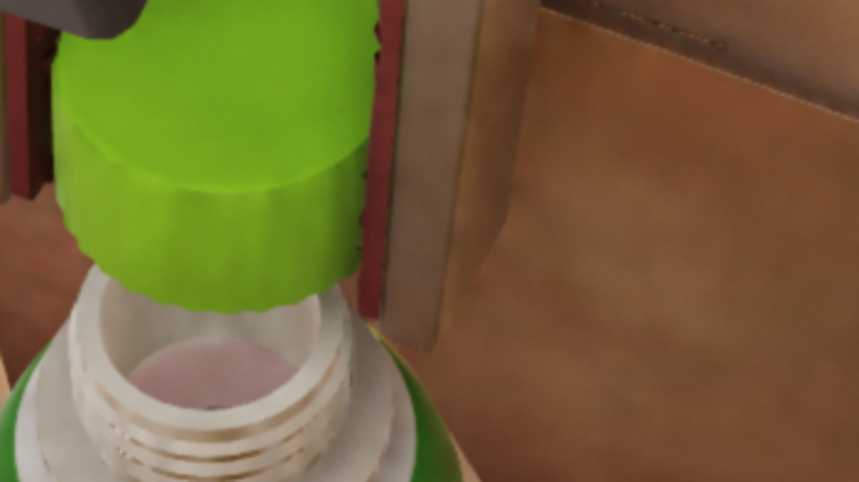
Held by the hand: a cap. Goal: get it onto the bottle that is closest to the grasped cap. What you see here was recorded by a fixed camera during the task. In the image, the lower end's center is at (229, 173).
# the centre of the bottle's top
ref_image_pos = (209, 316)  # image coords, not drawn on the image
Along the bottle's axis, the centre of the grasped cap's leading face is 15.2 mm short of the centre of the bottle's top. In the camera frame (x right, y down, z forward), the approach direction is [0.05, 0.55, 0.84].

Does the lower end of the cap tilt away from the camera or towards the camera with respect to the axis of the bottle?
Towards
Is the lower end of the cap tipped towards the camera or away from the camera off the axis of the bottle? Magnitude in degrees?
Towards, 3°
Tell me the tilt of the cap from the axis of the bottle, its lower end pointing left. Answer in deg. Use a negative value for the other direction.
1
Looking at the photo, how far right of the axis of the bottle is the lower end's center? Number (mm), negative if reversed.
2.4
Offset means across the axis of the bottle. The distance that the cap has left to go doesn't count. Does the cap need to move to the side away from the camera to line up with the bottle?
No
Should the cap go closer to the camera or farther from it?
Closer
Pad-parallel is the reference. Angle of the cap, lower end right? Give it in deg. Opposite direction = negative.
-1
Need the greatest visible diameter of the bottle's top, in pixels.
267 px
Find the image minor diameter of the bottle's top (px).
222 px
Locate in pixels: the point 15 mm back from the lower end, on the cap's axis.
(228, 65)
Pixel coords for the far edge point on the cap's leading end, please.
(223, 40)
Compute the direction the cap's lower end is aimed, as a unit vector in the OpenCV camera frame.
[0.04, 0.59, 0.81]
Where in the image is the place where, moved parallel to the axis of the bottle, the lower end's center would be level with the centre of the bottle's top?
(232, 268)
